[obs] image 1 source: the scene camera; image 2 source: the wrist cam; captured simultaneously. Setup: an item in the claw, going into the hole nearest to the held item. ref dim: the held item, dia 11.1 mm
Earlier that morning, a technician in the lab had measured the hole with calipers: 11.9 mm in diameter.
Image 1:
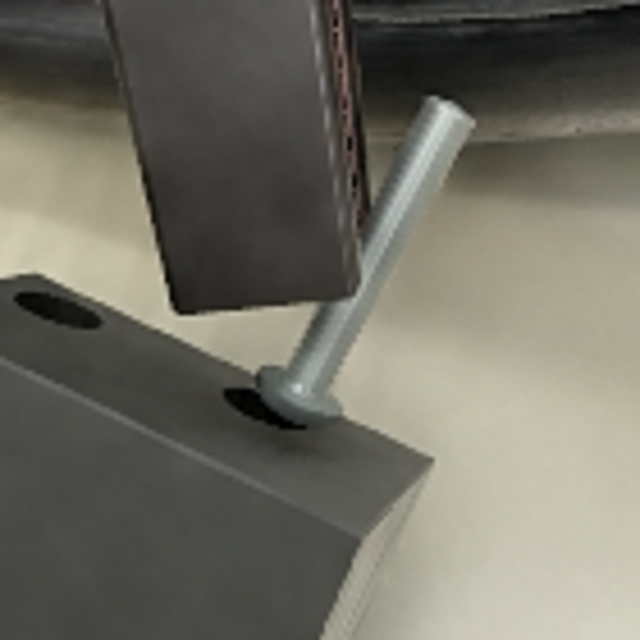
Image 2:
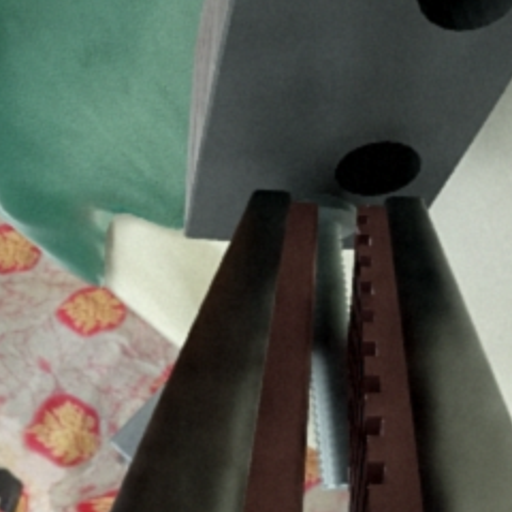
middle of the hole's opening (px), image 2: (378, 170)
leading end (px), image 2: (315, 204)
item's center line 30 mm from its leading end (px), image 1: (415, 176)
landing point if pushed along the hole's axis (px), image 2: (313, 186)
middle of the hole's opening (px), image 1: (267, 408)
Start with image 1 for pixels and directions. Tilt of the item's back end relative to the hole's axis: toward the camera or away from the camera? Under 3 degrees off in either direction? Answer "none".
none
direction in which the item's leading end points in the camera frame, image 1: [-0.45, 0.78, 0.43]
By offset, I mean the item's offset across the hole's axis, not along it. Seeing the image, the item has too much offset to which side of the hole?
The right
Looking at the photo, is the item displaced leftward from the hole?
No
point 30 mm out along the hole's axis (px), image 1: (353, 172)
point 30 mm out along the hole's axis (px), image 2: (417, 378)
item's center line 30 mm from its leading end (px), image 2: (338, 426)
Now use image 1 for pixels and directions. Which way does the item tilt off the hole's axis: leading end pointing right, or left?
left
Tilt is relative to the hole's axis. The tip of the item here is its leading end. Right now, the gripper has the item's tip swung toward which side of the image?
Left
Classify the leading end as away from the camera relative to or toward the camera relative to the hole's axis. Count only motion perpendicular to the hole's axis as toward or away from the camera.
toward
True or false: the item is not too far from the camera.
True
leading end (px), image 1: (289, 414)
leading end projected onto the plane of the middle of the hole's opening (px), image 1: (280, 437)
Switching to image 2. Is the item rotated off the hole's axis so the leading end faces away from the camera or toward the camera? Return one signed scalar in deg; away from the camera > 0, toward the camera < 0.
-7.0
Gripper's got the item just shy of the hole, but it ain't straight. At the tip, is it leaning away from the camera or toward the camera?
Toward
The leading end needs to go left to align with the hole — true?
no
